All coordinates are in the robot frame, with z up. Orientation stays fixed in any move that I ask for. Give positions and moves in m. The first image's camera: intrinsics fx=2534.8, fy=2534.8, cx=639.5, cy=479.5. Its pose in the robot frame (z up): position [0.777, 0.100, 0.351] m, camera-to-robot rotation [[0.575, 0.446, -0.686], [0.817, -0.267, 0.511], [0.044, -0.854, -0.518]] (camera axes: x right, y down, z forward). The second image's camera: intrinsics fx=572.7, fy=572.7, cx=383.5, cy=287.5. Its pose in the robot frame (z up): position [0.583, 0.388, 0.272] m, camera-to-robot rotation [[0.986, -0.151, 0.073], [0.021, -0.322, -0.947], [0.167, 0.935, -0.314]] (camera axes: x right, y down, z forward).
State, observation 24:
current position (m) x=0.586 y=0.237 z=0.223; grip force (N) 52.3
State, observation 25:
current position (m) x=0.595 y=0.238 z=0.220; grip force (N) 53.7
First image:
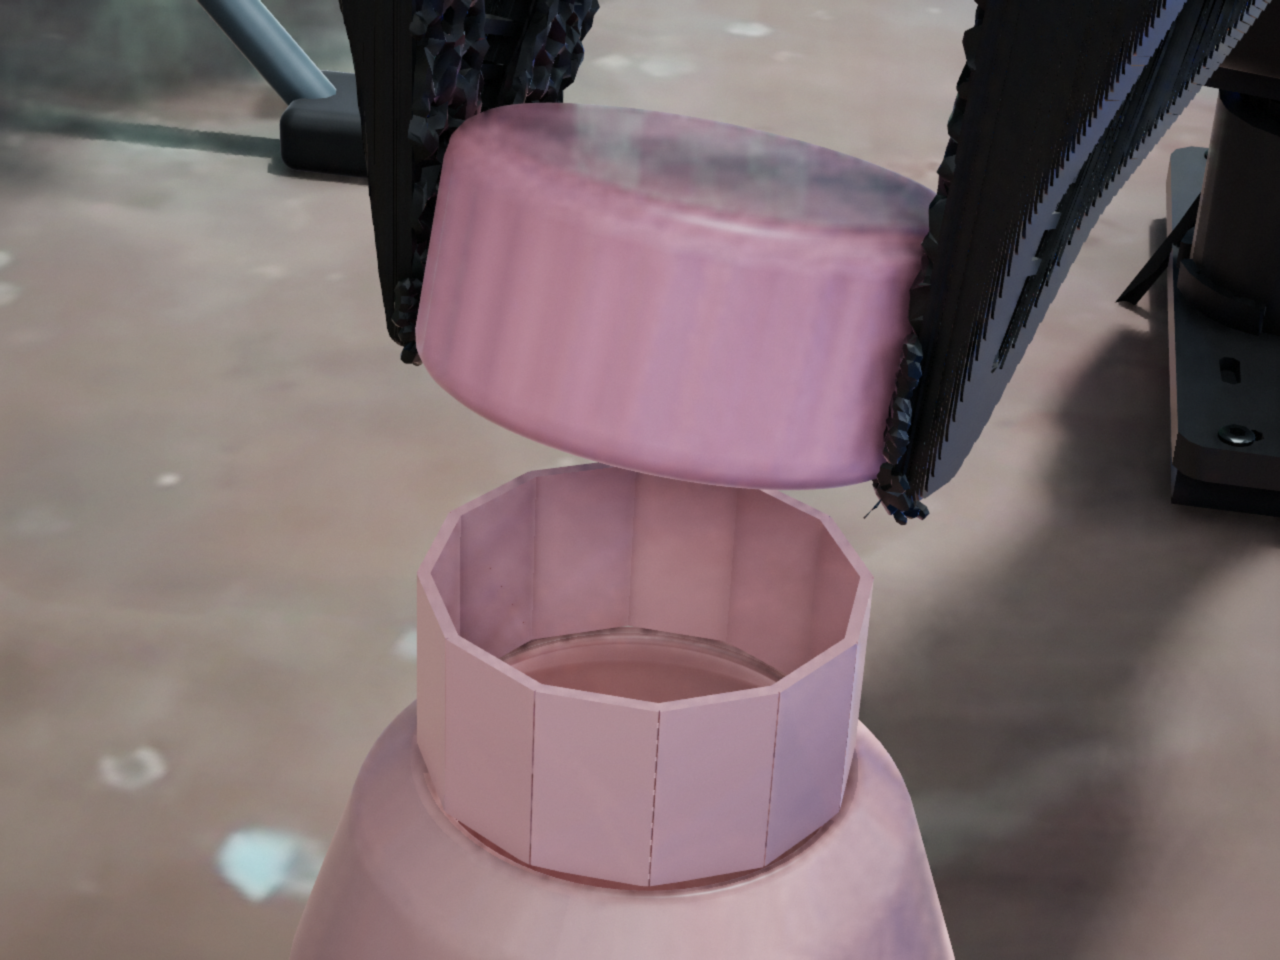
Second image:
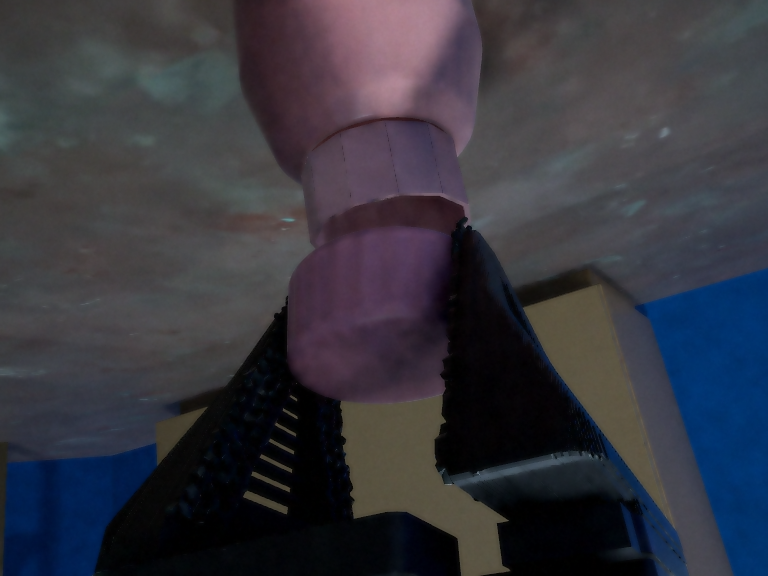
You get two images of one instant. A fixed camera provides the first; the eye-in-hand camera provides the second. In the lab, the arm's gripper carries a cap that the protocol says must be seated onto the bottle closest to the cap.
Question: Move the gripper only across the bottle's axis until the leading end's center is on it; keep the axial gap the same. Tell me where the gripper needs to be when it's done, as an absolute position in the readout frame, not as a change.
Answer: x=0.599 y=0.233 z=0.220
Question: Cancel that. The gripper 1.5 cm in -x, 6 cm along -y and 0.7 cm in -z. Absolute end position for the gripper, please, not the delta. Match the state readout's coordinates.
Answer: x=0.580 y=0.178 z=0.213
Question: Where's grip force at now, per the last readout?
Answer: 53.7 N
